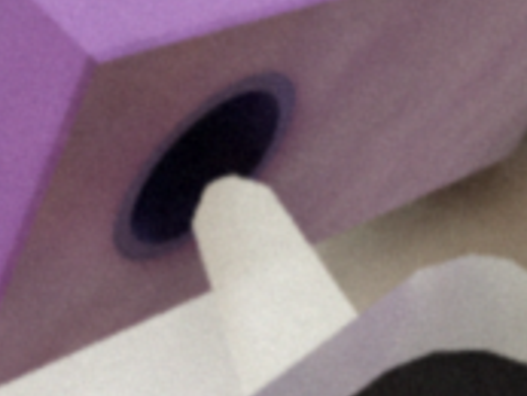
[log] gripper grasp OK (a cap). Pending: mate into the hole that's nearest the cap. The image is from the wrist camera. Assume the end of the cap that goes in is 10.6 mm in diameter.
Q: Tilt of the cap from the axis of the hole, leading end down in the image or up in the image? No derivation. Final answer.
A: up
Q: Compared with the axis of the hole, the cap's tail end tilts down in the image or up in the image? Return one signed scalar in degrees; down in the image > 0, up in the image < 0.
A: 18
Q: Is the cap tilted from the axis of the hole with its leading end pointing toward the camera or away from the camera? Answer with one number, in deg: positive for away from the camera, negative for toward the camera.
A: 4
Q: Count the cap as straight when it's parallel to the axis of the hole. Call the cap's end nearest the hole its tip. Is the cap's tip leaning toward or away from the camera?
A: It's leaning away from the camera.
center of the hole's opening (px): [206, 169]
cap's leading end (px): [221, 187]
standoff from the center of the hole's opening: 2.0 mm
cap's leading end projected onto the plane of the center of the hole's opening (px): [203, 169]
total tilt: 18°
